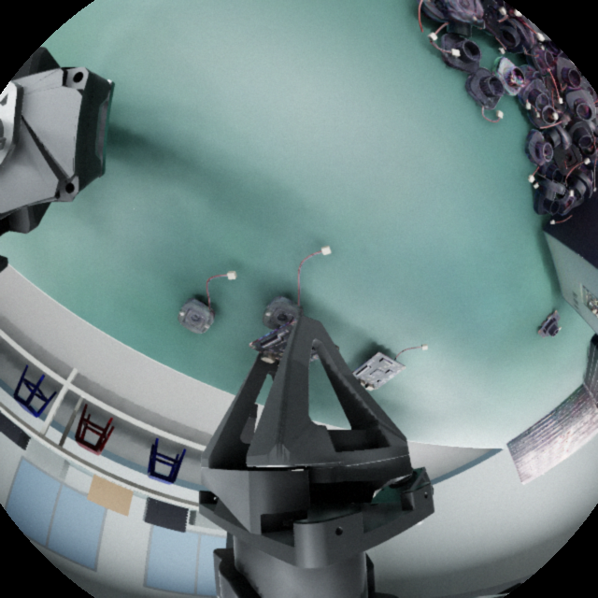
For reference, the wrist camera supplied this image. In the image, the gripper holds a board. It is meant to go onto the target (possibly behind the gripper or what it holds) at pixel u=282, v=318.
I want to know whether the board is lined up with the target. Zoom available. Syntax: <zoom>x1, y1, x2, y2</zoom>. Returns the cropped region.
<zoom>210, 260, 370, 420</zoom>
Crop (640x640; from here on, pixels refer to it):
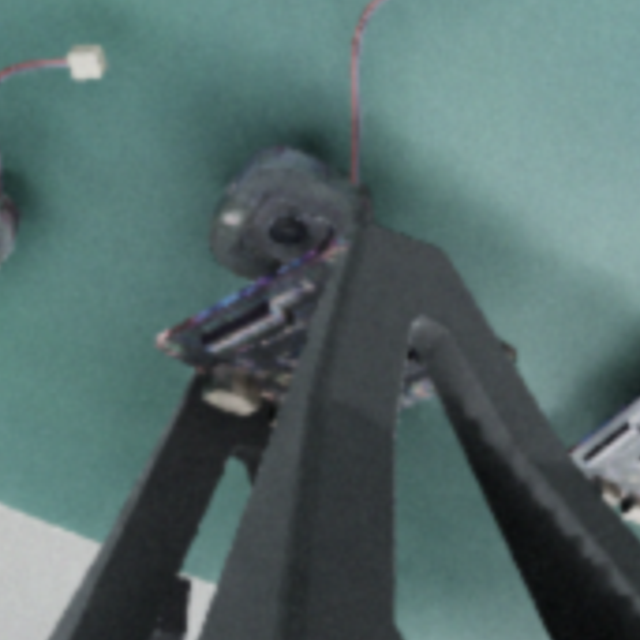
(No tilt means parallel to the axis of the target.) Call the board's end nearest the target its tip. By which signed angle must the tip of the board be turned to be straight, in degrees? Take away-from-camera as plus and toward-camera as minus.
+12.1°
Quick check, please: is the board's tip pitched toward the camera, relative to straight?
Yes
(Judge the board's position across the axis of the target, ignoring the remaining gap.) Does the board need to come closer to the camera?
No.
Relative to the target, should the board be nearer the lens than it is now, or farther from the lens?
Farther
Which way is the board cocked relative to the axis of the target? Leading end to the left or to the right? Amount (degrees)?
right, 1.7°
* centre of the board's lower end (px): (337, 343)
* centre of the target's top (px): (289, 234)
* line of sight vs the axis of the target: 40.1°
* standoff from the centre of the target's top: 27 mm
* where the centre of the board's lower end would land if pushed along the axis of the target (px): (336, 224)
